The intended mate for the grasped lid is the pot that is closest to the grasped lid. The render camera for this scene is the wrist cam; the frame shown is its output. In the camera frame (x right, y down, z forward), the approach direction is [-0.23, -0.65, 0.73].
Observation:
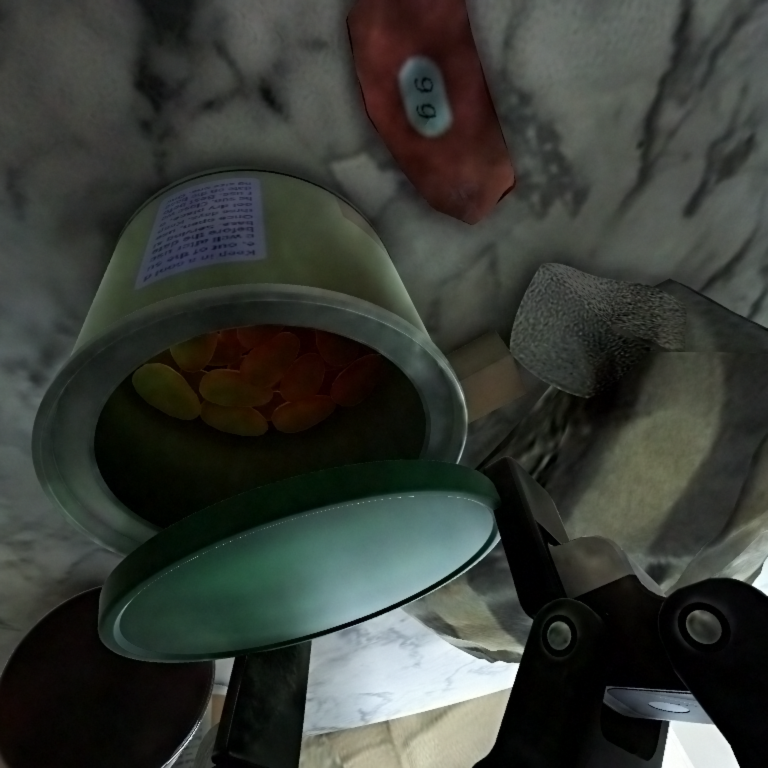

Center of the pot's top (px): (276, 471)
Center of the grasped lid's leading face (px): (320, 564)
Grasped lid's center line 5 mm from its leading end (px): (324, 585)
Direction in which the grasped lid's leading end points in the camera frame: [-0.29, -0.75, 0.59]
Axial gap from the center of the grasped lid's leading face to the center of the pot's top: 9 mm
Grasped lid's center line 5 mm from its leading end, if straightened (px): (323, 584)
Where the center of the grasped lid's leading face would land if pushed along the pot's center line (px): (315, 529)
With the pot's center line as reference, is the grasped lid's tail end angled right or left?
Right
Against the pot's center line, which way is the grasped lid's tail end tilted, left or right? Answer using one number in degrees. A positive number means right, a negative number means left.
4
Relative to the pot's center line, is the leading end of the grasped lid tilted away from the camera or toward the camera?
Toward
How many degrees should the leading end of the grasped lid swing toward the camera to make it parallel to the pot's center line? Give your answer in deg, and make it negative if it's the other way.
-9
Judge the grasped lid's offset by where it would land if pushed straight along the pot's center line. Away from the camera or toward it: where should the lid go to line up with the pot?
Toward it
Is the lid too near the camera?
No
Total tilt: 10°
